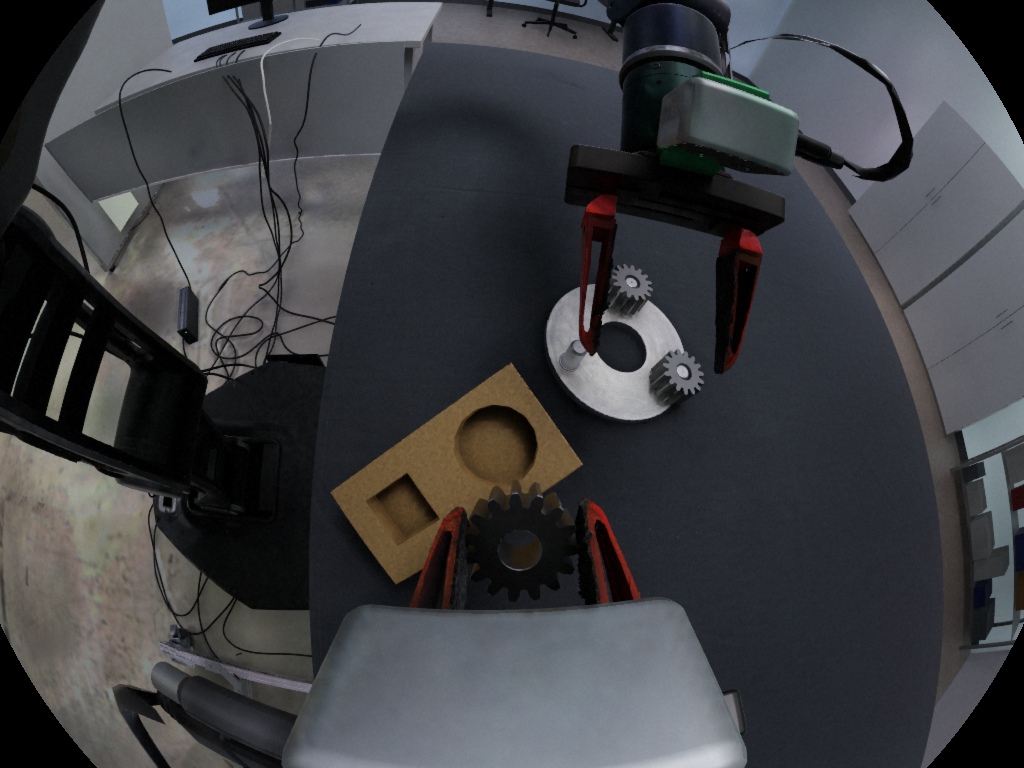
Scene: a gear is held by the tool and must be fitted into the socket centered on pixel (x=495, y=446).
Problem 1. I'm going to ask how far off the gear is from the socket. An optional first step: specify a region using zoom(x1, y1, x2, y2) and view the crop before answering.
zoom(410, 340, 680, 610)
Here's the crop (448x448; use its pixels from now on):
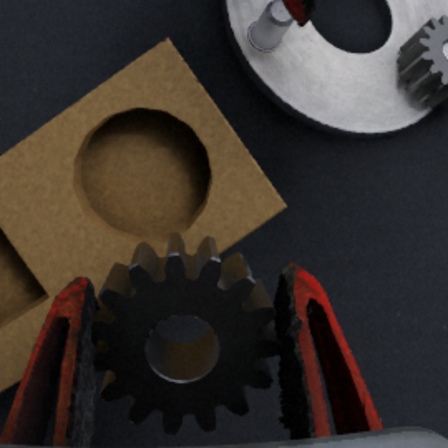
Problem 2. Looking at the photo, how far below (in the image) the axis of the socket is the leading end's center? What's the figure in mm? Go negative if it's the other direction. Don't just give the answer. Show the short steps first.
Leading end at [182, 314], socket at [141, 177]
Gap along the axis ≈ 44.6 mm
Pushed straight in, it lands at [183, 271]
Its miss has a component of 93.9 px down in the image
Scale that way ≈ 3.13 px/mm
Offset = 93.9 / 3.13 = 30.0 mm
So: 30.0
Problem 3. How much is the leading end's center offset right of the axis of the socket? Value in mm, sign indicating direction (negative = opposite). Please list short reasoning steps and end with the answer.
Leading end at [182, 314], socket at [141, 177]
Gap along the axis ≈ 44.6 mm
Pushed straight in, it lands at [183, 271]
Its miss has a component of 42.0 px right
Scale that way ≈ 3.2 px/mm
Offset = 42.0 / 3.2 = 13.1 mm
So: 13.1
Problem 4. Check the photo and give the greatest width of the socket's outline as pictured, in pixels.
139
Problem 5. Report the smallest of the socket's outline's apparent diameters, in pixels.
136
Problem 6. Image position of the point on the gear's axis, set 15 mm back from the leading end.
[182, 334]
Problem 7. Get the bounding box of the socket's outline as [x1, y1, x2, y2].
[73, 108, 211, 245]
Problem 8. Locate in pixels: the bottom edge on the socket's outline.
[142, 245]
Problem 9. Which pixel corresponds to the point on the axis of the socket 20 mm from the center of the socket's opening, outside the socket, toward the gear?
[136, 184]
